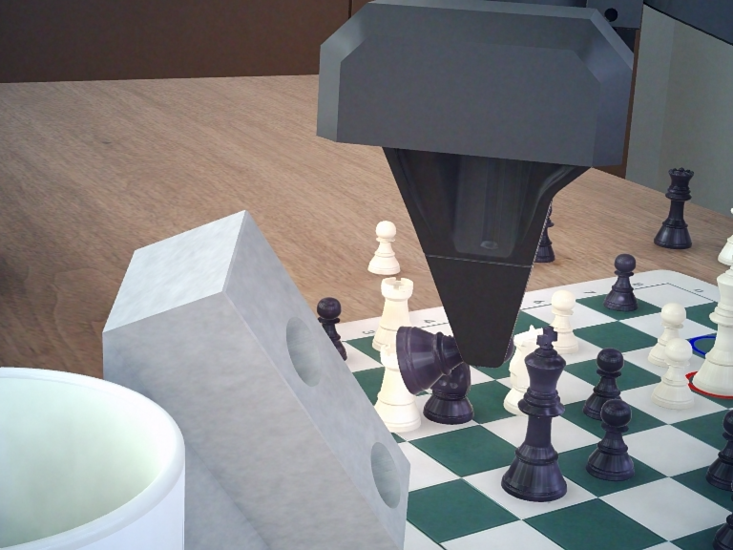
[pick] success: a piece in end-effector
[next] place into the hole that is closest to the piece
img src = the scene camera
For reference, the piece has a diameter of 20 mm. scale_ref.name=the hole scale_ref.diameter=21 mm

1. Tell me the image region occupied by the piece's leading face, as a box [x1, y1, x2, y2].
[395, 326, 419, 395]
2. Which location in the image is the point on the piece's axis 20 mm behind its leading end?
(474, 347)
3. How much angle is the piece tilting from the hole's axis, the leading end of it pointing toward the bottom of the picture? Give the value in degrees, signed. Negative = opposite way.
-5
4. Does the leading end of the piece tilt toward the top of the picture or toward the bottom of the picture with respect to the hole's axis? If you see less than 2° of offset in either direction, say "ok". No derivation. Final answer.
Up
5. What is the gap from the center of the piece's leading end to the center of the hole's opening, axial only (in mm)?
26.5
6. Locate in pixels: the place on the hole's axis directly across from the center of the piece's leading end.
(386, 325)
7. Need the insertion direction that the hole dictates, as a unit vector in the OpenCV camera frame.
[-0.89, 0.30, 0.33]
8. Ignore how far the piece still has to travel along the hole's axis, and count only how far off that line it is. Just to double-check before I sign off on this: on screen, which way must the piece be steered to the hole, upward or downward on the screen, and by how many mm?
Upward, 11.3 mm
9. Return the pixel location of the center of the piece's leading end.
(407, 360)
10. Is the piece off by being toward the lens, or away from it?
Away from the lens, 8.0 mm.
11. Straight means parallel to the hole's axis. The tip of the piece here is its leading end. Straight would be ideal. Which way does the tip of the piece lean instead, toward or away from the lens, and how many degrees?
Toward the lens, 2°
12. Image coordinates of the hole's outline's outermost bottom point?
(314, 386)
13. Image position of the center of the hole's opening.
(304, 351)
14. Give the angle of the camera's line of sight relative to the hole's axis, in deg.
67
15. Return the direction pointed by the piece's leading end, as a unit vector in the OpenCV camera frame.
[-0.93, 0.21, 0.30]
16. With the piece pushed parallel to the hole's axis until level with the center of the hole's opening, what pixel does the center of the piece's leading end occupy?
(325, 385)
